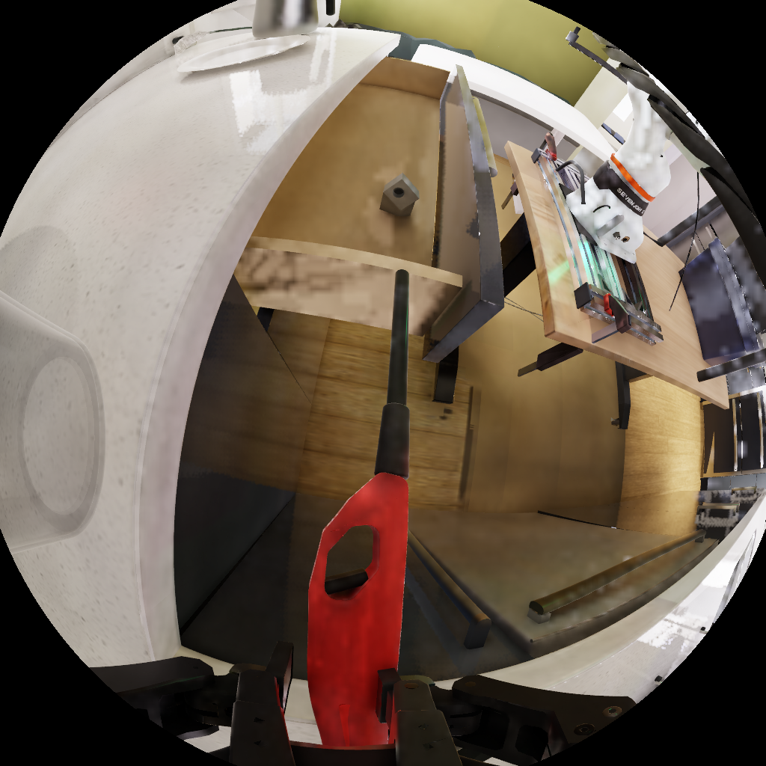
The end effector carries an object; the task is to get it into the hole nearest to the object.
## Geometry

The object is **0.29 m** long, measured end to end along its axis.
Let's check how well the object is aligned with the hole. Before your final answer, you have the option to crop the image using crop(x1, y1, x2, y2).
crop(310, 140, 470, 300)
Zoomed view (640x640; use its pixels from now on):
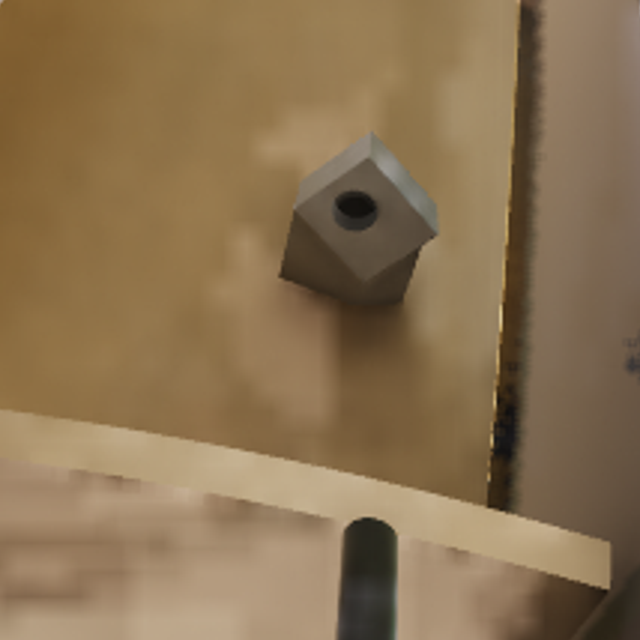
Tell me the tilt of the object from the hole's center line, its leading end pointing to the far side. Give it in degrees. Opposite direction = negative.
-1
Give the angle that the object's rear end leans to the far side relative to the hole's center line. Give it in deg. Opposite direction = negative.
1
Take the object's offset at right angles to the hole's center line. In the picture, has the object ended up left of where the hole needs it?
No
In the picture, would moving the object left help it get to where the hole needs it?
Yes
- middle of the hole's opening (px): [354, 211]
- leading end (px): [370, 538]
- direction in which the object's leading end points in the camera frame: [0.08, -0.86, 0.51]
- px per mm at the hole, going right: 3.4
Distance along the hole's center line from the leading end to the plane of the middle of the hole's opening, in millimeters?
Unclear at this size: about 161 to 197 mm. A closer look would settle it.
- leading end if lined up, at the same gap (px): [313, 538]
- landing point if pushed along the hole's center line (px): [388, 210]
